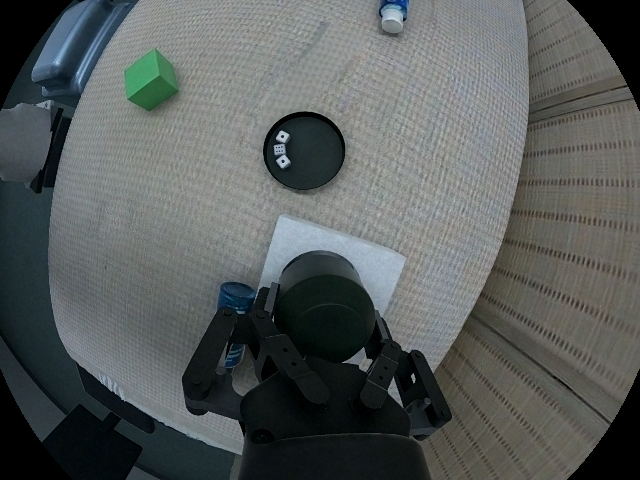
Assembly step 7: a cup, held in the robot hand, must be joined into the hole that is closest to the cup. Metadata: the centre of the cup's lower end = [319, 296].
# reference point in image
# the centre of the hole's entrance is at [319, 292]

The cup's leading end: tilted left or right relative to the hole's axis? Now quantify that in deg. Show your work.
Leading end at [319, 296]
50 mm back along its center line: [326, 324]
If it were straight, that would be at [321, 324]
The difference has a component of 4.2 px right
At about 1.48 px/mm, that's 4.2 / 1.48 = 2.8 mm
Its rear end leans asin(2.8 / 50) = 3° that way, so its leading end points left
Answer: Left, 3°

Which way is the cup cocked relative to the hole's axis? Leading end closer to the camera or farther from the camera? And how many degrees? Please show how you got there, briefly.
Leading end at [319, 296]
50 mm back along its center line: [326, 324]
If it were straight, that would be at [321, 324]
The difference has a component of 0.6 px farther from the camera
At about 1.27 px/mm, that's 0.6 / 1.27 = 0.5 mm
Its rear end leans asin(0.5 / 50) = 1° that way, so its leading end points closer to the camera
Answer: Closer, 1°

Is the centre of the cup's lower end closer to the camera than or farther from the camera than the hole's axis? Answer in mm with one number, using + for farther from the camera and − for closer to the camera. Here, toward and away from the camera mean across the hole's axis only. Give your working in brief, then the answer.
Leading end at [319, 296], hole at [319, 292]
Gap along the axis ≈ 8.1 mm
Pushed straight in, it lands at [319, 293]
Its miss has a component of 1.3 px farther from the camera
Scale that way ≈ 1.02 px/mm
Offset = 1.3 / 1.02 = 1.3 mm
Answer: 1.3

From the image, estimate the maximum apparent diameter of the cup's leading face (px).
86 px

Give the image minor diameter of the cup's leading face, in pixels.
79 px

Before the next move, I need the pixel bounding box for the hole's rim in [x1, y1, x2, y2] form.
[277, 250, 361, 329]

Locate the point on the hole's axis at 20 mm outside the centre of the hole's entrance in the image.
[320, 300]

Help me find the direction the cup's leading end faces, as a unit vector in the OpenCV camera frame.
[-0.09, -0.15, 0.98]

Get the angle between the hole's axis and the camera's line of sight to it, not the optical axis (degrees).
21°

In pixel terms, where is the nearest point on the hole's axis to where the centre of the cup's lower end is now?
[320, 295]
